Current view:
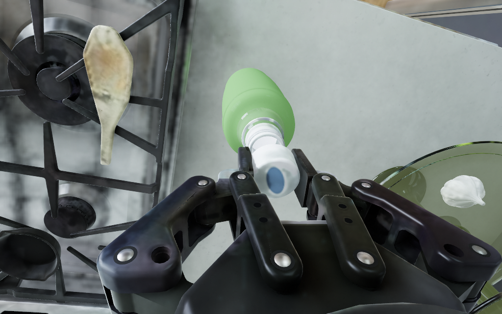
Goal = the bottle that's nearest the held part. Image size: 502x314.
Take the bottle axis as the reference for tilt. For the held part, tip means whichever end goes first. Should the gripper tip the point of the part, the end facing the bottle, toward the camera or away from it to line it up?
Away from it

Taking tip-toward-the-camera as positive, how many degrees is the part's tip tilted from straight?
7.3 degrees

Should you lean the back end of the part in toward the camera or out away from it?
toward
